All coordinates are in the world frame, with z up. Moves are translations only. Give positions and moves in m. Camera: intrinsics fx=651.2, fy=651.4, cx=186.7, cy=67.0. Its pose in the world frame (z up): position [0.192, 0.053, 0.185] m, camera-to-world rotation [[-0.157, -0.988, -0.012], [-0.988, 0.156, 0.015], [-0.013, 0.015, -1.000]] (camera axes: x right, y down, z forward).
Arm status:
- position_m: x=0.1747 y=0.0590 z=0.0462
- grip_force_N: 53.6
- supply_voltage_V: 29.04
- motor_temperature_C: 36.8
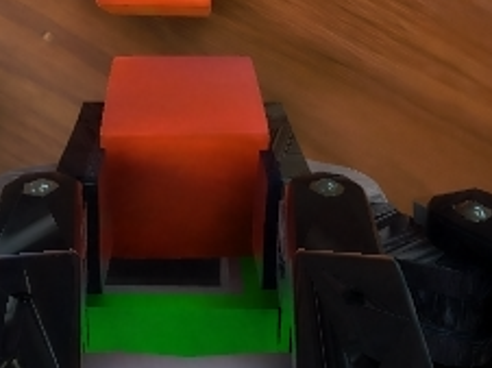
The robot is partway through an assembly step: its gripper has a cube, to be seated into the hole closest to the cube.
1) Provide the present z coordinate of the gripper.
0.0462
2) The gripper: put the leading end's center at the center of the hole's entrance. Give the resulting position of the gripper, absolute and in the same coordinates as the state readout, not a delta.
x=0.1700 y=0.0659 z=0.0523
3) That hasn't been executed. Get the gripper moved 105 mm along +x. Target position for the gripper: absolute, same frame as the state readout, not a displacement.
x=0.2797 y=0.0590 z=0.0462
